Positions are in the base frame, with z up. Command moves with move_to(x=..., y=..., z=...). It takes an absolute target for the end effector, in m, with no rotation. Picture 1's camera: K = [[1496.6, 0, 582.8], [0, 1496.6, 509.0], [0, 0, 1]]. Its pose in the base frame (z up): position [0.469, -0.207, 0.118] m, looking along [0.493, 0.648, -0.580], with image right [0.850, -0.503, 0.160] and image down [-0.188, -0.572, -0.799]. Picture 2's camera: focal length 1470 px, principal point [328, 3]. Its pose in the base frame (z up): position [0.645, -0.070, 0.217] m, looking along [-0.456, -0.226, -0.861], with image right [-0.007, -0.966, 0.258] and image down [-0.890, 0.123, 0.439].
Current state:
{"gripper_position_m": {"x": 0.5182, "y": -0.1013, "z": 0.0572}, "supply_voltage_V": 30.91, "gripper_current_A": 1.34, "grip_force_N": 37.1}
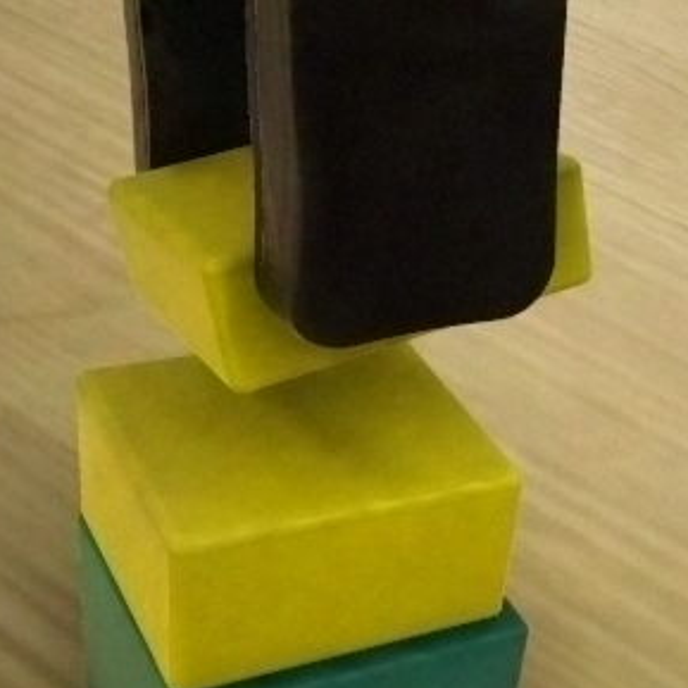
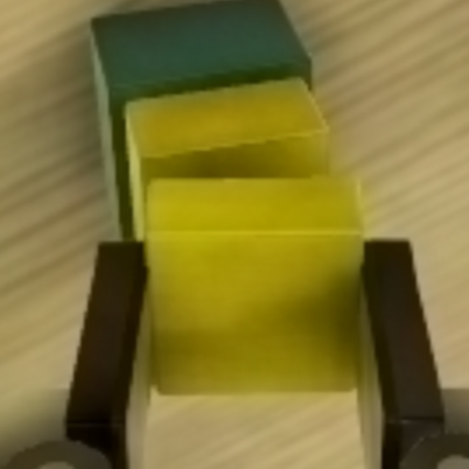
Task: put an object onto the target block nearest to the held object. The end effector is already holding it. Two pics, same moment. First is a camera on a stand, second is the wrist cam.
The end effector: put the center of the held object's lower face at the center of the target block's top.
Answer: move_to(x=0.5132, y=-0.1017, z=0.0450)
